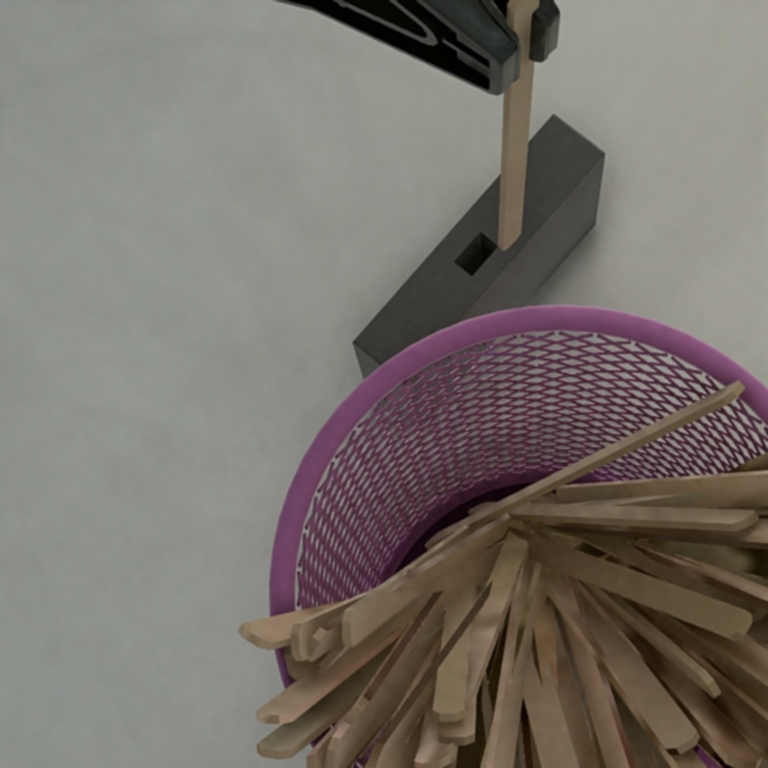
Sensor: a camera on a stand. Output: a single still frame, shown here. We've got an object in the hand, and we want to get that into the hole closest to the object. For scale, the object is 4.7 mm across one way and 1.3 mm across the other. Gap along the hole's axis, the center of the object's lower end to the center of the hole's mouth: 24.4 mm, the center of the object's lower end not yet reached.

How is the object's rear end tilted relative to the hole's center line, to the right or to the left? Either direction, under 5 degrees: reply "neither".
neither

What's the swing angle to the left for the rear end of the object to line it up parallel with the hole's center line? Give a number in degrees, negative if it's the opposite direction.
1

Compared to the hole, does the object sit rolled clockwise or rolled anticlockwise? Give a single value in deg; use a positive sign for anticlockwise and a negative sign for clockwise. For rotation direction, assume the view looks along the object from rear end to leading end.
-4

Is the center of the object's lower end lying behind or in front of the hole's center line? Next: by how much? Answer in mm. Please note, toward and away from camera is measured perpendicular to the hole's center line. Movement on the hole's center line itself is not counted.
in front, 6 mm

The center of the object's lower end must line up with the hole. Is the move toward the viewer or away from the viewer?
away

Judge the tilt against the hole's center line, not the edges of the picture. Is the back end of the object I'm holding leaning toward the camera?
Yes.
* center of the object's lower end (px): (509, 242)
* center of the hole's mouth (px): (476, 253)
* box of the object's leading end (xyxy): [497, 230, 520, 253]
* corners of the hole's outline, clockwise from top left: (480, 231), (498, 245), (472, 276), (453, 261)
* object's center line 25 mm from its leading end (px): (511, 199)
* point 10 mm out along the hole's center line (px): (475, 237)
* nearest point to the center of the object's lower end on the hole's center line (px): (474, 212)
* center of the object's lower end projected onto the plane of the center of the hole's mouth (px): (509, 282)
